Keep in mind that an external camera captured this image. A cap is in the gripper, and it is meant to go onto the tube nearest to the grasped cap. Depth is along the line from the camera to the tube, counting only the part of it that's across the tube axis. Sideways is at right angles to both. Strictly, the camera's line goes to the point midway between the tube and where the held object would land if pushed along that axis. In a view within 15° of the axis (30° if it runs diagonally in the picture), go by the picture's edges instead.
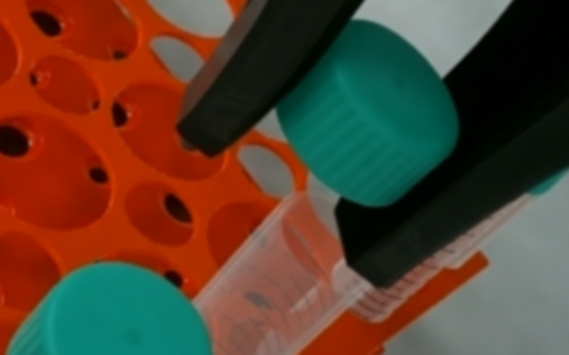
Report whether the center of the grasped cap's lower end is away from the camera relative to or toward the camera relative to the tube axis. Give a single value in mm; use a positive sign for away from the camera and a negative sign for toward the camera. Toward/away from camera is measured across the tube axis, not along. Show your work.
Leading end at (342, 133), tube at (328, 240)
Gap along the axis ≈ 18.0 mm
Pushed straight on, it lands at (267, 216)
Its miss has a component of 24.5 px toward the camera
Scale that way ≈ 4.75 px/mm
Offset = 24.5 / 4.75 = 5.2 mm
=> -5.2

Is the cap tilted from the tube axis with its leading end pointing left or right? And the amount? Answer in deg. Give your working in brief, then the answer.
Leading end at (342, 133)
10 mm back along its center line: (396, 86)
If it were straight, that would be at (389, 80)
The difference has a component of 8.5 px right
At about 8.53 px/mm, that's 8.5 / 8.53 = 1.0 mm
Its tail end leans asin(1.0 / 10) = 6° that way, so its leading end points left
=> Left, 6°

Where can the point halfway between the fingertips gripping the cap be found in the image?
(277, 194)

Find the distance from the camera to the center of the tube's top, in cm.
13.7 cm

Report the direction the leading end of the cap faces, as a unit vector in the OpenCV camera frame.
[-0.61, 0.56, 0.57]

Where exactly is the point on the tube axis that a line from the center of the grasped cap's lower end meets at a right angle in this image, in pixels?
(406, 162)
